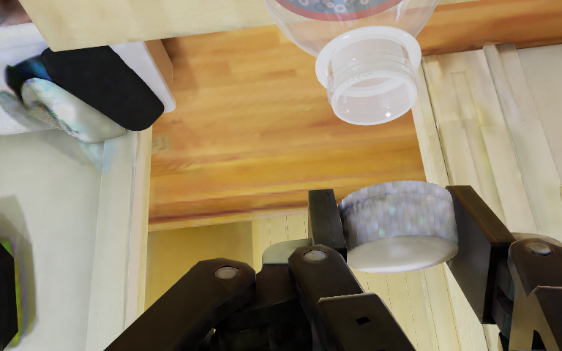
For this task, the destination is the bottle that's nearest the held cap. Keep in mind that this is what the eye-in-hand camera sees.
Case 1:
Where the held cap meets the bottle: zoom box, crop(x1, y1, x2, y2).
crop(220, 0, 550, 330)
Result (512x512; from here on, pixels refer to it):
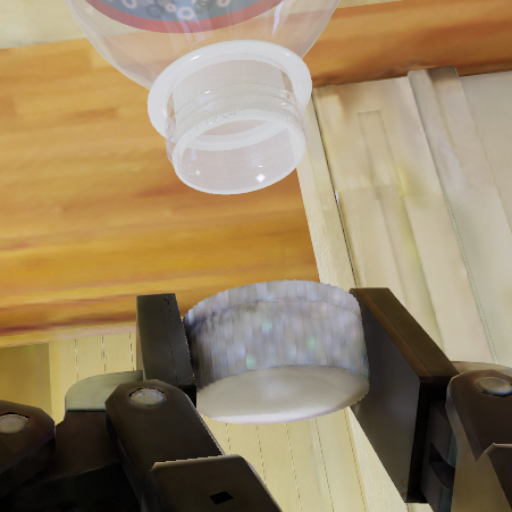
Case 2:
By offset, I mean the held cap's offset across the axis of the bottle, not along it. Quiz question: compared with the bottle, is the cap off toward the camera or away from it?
Away from it
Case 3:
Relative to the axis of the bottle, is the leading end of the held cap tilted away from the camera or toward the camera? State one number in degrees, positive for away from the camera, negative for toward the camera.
-2
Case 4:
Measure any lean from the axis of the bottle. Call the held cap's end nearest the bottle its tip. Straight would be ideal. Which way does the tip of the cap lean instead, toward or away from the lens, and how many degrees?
Toward the lens, 2°
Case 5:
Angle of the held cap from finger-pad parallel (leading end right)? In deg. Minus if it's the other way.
-1
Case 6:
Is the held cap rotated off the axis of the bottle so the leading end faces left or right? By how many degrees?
Right, 2 degrees
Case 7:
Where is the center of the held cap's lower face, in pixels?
(268, 317)
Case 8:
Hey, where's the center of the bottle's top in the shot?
(239, 157)
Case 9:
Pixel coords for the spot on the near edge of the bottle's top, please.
(232, 116)
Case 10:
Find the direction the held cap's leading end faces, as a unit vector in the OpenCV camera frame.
[-0.04, -0.89, 0.46]
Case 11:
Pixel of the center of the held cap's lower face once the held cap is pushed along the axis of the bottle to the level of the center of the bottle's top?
(242, 161)
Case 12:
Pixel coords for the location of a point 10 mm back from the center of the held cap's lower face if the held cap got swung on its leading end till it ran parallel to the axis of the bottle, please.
(277, 371)
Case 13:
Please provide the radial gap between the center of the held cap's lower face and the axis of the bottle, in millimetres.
1.6 mm
